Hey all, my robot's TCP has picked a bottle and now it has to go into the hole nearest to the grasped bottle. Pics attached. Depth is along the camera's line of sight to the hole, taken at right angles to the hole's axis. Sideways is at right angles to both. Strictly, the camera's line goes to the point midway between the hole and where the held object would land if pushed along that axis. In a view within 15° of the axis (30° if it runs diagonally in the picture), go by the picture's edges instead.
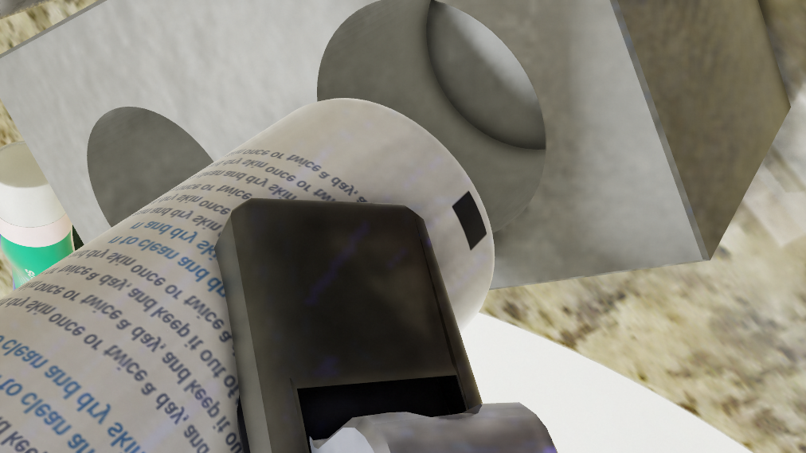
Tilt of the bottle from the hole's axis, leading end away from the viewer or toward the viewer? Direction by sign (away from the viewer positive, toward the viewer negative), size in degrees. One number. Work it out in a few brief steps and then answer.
Leading end at (385, 214)
30 mm back along its center line: (244, 335)
If it were straight, that would be at (252, 330)
The difference has a component of 8.6 px away from the viewer
At about 5.09 px/mm, that's 8.6 / 5.09 = 1.7 mm
Its tail end leans asin(1.7 / 30) = 3° that way, so its leading end points toward the viewer
Answer: -3
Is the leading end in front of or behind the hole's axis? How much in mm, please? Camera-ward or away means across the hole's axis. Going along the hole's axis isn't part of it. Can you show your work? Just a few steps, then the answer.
Leading end at (385, 214), hole at (424, 125)
Gap along the axis ≈ 20.0 mm
Pushed straight in, it lands at (451, 156)
Its miss has a component of 1.5 px toward the viewer
Scale that way ≈ 5.09 px/mm
Offset = 1.5 / 5.09 = 0.3 mm
Answer: 0.3 mm in front
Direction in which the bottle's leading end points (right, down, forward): [0.54, -0.48, 0.69]
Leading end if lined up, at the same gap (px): (355, 180)
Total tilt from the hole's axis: 3 degrees
